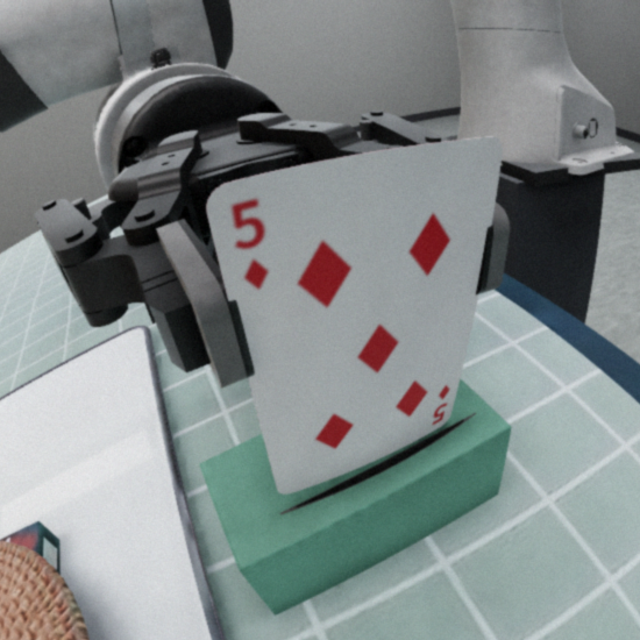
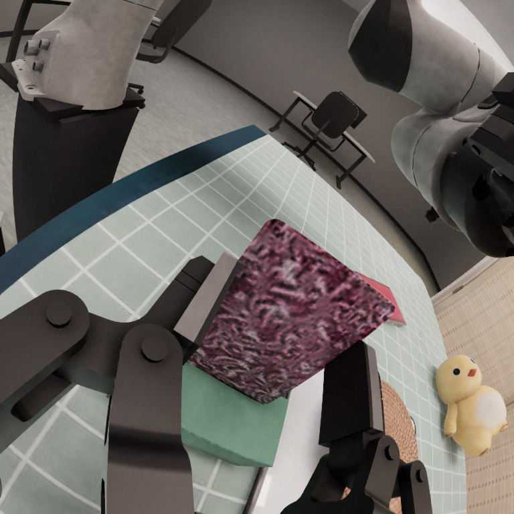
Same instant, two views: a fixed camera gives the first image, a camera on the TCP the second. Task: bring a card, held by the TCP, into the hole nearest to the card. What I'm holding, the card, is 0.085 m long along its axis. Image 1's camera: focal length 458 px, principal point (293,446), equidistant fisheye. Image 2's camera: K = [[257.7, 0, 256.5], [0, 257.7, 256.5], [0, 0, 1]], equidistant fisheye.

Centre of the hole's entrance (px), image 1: (386,464)
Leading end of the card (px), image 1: (370,459)
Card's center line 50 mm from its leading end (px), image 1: (377,319)
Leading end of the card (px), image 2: (220,381)
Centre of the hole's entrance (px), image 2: (214,374)
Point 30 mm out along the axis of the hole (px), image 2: (246,357)
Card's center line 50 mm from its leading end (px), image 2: (279,329)
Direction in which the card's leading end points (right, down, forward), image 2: [-0.54, 0.70, 0.47]
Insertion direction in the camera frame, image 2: [-0.57, 0.58, 0.58]
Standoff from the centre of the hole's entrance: 2.2 mm
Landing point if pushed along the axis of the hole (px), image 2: (218,382)
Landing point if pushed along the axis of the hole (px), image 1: (371,464)
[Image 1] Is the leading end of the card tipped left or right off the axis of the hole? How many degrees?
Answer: Left, 7°
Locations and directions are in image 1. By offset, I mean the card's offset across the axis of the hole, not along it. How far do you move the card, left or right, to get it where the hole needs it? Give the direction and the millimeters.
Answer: 4.3 mm right
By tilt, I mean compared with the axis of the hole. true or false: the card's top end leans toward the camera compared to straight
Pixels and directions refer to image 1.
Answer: true
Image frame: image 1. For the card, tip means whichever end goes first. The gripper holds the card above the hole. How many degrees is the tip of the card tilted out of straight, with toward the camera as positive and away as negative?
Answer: -6°
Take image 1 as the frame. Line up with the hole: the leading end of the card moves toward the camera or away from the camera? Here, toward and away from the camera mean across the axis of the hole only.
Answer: Toward
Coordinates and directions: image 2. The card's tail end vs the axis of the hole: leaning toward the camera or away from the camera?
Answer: Away
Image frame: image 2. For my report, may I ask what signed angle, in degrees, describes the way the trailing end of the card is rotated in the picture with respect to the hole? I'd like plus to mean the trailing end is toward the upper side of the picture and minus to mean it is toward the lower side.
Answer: +8°
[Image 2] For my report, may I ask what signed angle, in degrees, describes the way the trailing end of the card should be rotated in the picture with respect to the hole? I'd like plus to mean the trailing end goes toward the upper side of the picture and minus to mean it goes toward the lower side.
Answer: -8°
